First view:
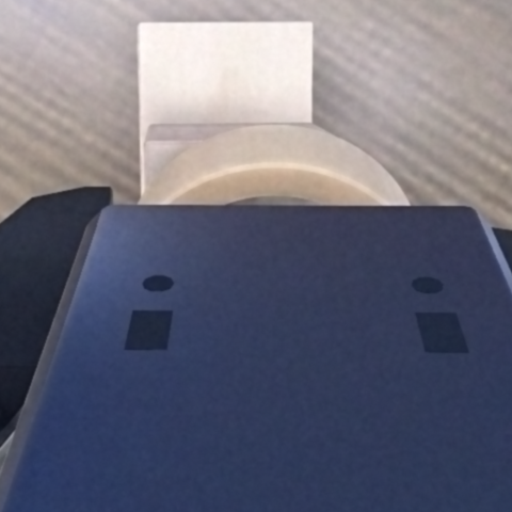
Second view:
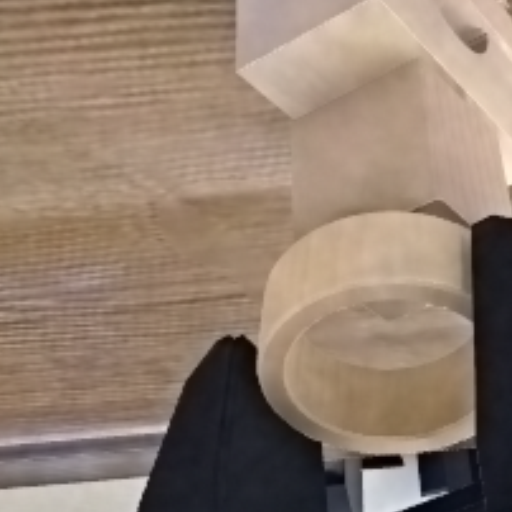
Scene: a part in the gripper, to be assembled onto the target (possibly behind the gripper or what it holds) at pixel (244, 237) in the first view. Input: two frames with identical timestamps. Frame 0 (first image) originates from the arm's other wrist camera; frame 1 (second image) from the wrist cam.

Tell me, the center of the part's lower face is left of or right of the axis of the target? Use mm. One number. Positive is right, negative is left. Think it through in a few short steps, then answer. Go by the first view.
Leading end at (272, 265), target at (244, 237)
Gap along the axis ≈ 7.1 mm
Pushed straight on, it lands at (267, 255)
Its miss has a component of 23.1 px right
Scale that way ≈ 6.82 px/mm
Offset = 23.1 / 6.82 = 3.4 mm
Answer: 3.4

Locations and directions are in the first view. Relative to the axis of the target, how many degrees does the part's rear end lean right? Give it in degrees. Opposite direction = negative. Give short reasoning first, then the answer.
Leading end at (272, 265)
10 mm back along its center line: (272, 298)
If it were straight, that would be at (279, 281)
The difference has a component of 6.2 px left
At about 7.62 px/mm, that's 6.2 / 7.62 = 0.8 mm
Its rear end leans asin(0.8 / 10) = 5° that way, so its leading end points right
Answer: -5

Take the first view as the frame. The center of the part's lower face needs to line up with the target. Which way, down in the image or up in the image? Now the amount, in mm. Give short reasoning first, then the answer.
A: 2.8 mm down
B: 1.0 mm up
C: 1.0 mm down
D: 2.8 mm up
Leading end at (272, 265), target at (244, 237)
Gap along the axis ≈ 7.1 mm
Pushed straight on, it lands at (267, 255)
Its miss has a component of 18.5 px down in the image
Scale that way ≈ 6.72 px/mm
Offset = 18.5 / 6.72 = 2.8 mm
Answer: D

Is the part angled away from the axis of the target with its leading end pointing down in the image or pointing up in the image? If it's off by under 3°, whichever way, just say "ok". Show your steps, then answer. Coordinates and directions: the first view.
Leading end at (272, 265)
10 mm back along its center line: (272, 298)
If it were straight, that would be at (279, 281)
The difference has a component of 17.5 px down in the image
At about 7.45 px/mm, that's 17.5 / 7.45 = 2.3 mm
Its rear end leans asin(2.3 / 10) = 13° that way, so its leading end points up in the image
Answer: Up
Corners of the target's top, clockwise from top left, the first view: (141, 138), (344, 135), (342, 331), (146, 335)
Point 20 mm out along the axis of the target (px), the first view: (254, 265)
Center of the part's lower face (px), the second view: (389, 305)
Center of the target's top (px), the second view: (411, 267)
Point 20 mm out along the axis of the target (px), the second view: (423, 377)
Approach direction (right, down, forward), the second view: [-0.05, -0.78, 0.62]
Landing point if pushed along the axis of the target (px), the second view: (385, 267)
